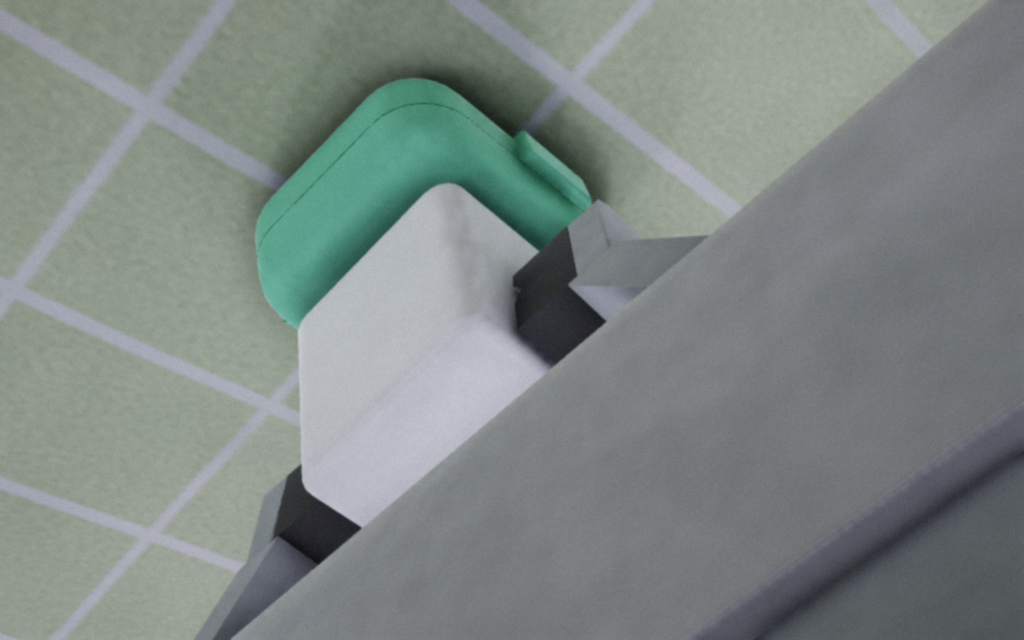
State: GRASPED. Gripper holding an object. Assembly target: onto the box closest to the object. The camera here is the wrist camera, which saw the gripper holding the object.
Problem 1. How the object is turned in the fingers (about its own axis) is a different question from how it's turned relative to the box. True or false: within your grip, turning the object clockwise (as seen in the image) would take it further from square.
False
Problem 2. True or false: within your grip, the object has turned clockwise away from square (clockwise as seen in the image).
False
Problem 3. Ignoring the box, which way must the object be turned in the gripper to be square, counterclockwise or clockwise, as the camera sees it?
It must be turned clockwise in the gripper.
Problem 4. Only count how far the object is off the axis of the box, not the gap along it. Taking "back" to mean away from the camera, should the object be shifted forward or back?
back
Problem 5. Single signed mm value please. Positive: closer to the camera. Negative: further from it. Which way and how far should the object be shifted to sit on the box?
-3
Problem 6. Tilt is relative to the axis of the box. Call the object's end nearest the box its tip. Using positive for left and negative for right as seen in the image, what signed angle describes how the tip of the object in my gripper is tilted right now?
-2°
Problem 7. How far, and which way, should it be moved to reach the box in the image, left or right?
2 mm right
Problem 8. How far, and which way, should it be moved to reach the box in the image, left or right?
2 mm right
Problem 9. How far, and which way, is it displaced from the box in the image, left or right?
2 mm left
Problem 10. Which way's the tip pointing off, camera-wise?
Away from the camera.
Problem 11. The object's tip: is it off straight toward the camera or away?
Away, by 7°.
